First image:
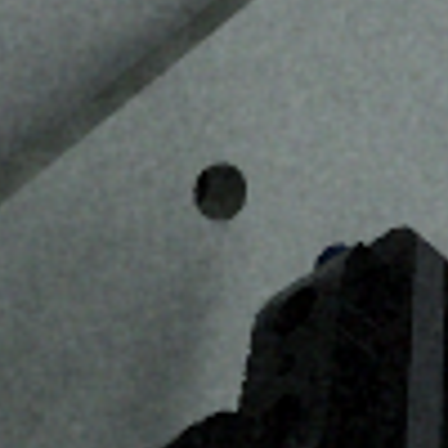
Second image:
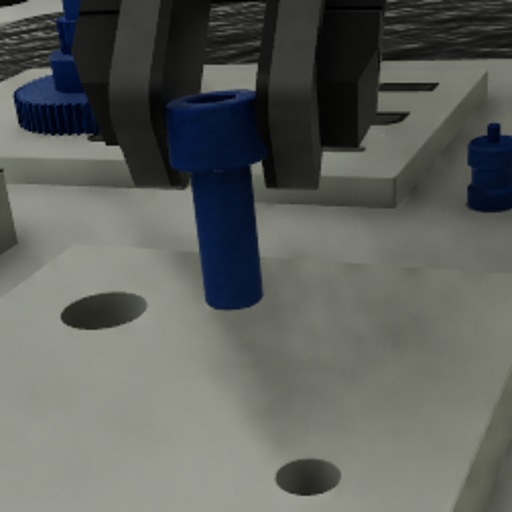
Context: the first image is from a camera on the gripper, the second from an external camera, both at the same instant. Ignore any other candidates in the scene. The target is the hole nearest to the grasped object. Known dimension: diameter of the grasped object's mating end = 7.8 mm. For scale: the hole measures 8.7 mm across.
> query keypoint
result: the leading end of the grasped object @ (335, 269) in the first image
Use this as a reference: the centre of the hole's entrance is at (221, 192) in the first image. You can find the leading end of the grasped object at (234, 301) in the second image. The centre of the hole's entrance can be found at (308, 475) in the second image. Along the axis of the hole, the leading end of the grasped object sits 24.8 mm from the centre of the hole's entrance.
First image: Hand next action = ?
Tilt the grasped object's rear end 5 degrees toward the top of the picture, pivoting on its leading end. Move the grasped object 7.9 mm toward the top of the picture and 5.9 mm to the near side. Then slide it straight in.
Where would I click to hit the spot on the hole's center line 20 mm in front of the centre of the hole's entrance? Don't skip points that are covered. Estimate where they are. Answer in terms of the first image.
(292, 204)
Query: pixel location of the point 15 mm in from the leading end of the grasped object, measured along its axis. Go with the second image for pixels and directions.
(222, 191)
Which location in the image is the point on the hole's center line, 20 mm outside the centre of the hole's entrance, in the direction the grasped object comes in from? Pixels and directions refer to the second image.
(298, 348)
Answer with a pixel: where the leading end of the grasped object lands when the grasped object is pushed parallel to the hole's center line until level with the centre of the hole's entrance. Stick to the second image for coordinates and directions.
(251, 456)
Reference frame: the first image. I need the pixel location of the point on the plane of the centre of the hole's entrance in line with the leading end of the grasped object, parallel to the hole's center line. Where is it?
(243, 248)
